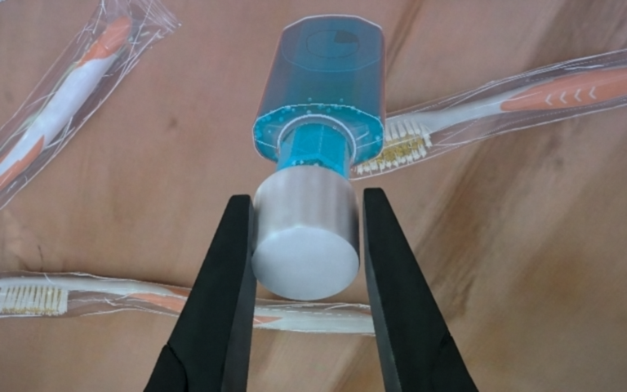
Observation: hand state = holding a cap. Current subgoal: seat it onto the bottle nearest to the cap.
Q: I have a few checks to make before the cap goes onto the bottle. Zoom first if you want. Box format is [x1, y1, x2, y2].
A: [180, 70, 400, 290]
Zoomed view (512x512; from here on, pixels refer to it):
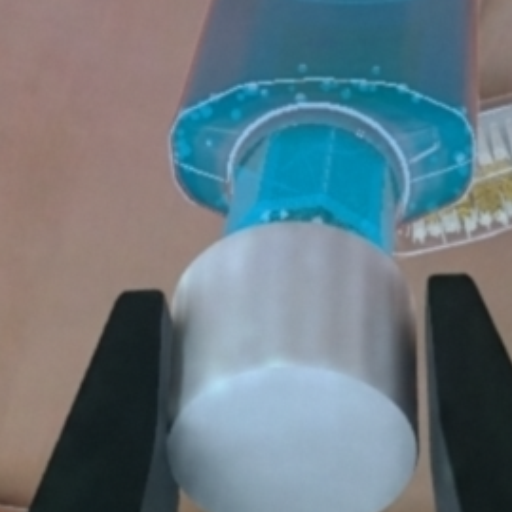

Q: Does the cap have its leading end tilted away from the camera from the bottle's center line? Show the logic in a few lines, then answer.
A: If it were straight, the cap would be seen about 37° from end-on
It's seen about 43° from end-on
Its back end leans 43 - 37 = 6° away from the camera, so its leading end points towards the camera
Final answer: No

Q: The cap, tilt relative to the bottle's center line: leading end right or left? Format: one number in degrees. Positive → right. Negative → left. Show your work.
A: Leading end at (294, 313)
10 mm back along its center line: (293, 389)
If it were straight, that would be at (283, 379)
The difference has a component of 10.5 px right
At about 11.15 px/mm, that's 10.5 / 11.15 = 0.9 mm
Its back end leans asin(0.9 / 10) = 5° that way, so its leading end points left
Final answer: -5

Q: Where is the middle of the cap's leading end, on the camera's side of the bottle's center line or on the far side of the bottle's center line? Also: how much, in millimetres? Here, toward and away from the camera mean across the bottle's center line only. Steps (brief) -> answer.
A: Leading end at (294, 313), bottle at (306, 265)
Gap along the axis ≈ 14.7 mm
Pushed straight on, it lands at (307, 228)
Its miss has a component of 37.2 px towards the camera
Scale that way ≈ 8.05 px/mm
Offset = 37.2 / 8.05 = 4.6 mm
Final answer: Camera's side, 4.6 mm

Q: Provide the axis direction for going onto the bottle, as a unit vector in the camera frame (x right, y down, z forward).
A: [0.08, -0.58, 0.81]

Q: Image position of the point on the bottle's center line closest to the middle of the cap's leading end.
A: (293, 352)
